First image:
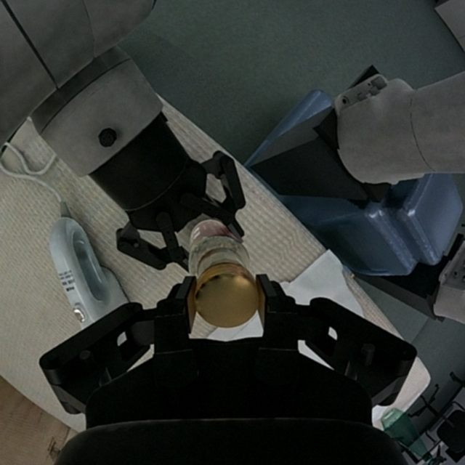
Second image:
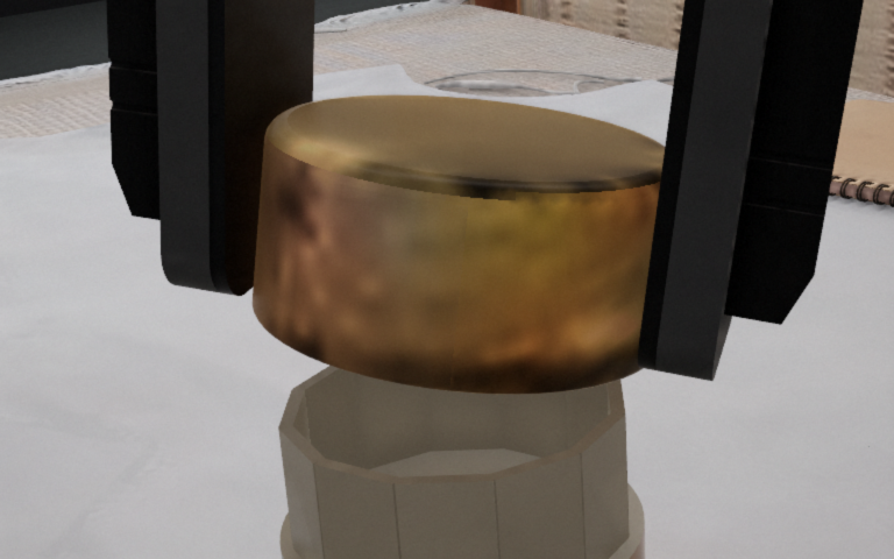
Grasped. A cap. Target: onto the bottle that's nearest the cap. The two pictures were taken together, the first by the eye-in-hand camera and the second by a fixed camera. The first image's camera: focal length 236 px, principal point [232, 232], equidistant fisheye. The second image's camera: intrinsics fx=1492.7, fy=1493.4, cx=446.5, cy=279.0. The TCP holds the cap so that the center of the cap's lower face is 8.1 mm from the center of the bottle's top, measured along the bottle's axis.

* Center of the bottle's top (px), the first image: [225, 281]
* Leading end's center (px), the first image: [226, 289]
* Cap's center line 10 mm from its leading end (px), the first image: [226, 296]
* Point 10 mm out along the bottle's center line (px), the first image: [227, 287]
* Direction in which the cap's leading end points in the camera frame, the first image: [-0.02, -0.26, 0.96]
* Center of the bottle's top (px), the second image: [452, 400]
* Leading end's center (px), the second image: [457, 317]
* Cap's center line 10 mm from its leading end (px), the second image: [467, 220]
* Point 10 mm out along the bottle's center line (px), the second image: [445, 308]
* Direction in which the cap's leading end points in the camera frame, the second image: [-0.09, 0.95, 0.30]
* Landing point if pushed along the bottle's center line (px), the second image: [463, 391]
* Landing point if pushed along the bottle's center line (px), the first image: [224, 284]

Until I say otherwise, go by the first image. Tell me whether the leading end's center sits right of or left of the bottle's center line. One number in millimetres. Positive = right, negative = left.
-1.1

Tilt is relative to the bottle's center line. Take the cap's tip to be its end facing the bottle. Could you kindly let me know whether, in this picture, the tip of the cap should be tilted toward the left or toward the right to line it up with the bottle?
The tip should be tilted toward the left.

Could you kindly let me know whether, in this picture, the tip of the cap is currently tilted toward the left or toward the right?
The tip is tilted toward the right.

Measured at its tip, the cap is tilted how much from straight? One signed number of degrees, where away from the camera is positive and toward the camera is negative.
-3°

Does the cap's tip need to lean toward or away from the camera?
It needs to lean away from the camera.

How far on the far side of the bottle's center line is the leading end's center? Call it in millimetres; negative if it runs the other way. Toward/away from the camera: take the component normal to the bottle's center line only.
2.1

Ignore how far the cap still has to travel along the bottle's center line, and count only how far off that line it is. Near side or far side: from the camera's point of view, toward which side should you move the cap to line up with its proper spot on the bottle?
Near side
